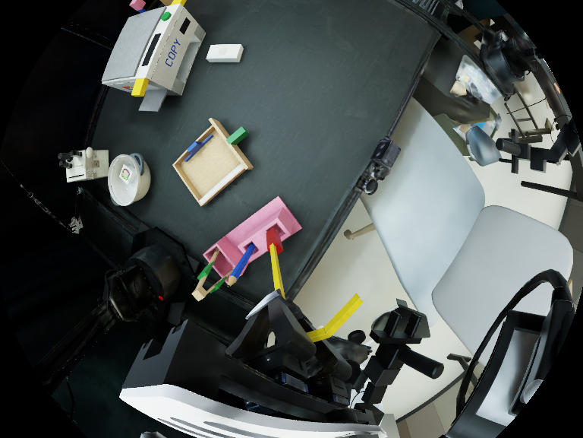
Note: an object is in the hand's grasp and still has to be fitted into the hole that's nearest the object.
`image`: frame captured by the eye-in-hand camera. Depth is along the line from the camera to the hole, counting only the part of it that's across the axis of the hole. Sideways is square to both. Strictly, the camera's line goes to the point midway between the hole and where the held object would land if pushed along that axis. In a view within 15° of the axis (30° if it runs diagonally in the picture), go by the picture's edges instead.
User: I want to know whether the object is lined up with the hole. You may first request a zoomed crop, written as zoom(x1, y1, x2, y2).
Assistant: zoom(230, 180, 330, 280)
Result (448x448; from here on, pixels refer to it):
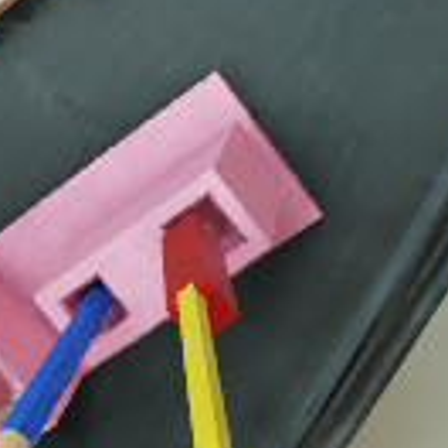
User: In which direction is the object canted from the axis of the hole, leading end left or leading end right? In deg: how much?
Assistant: 11° left
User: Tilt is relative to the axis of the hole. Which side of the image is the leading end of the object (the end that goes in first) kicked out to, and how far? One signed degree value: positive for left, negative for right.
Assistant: 11°
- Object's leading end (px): (190, 240)
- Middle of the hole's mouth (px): (203, 234)
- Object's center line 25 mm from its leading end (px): (195, 267)
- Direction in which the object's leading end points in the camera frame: [-0.14, -0.28, 0.95]
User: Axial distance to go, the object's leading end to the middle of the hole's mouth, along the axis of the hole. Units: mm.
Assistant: Unclear at this size: about 0 to 18 mm. A closer look would settle it.
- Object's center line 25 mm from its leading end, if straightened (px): (179, 265)
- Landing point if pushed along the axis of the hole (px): (192, 235)
